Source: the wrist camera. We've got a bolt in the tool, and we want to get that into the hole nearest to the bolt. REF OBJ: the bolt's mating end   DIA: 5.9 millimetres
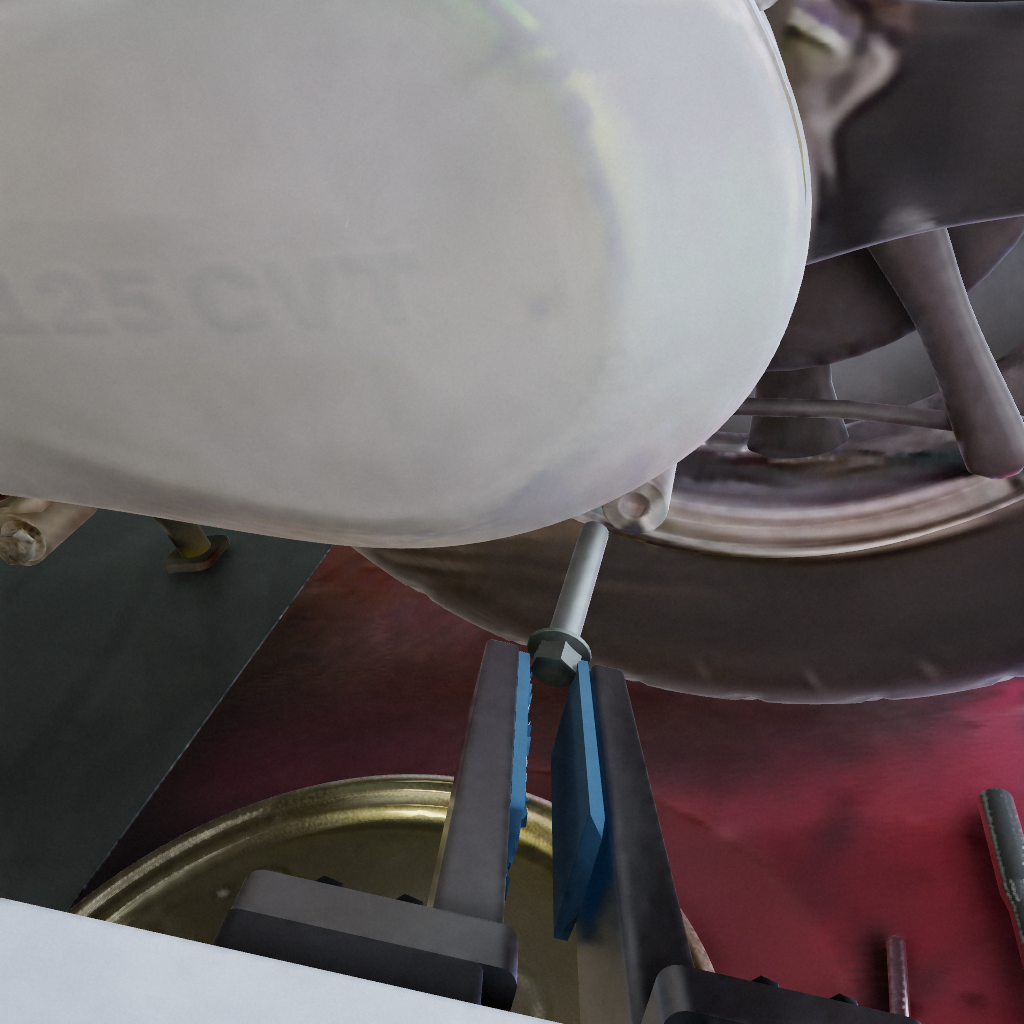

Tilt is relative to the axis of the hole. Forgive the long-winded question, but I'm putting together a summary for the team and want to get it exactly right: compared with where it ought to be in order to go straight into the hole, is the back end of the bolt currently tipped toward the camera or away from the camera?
Away
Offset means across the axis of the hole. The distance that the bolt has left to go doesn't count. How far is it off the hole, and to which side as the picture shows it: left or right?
7 mm to the left
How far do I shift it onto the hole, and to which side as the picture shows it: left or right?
7 mm to the right
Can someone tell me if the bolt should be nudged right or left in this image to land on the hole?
It should be nudged right.
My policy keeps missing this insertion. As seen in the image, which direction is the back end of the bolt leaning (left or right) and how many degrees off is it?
Left, 2 degrees
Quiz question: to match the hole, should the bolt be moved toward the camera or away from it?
Away from it
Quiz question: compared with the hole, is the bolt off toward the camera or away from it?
Toward it
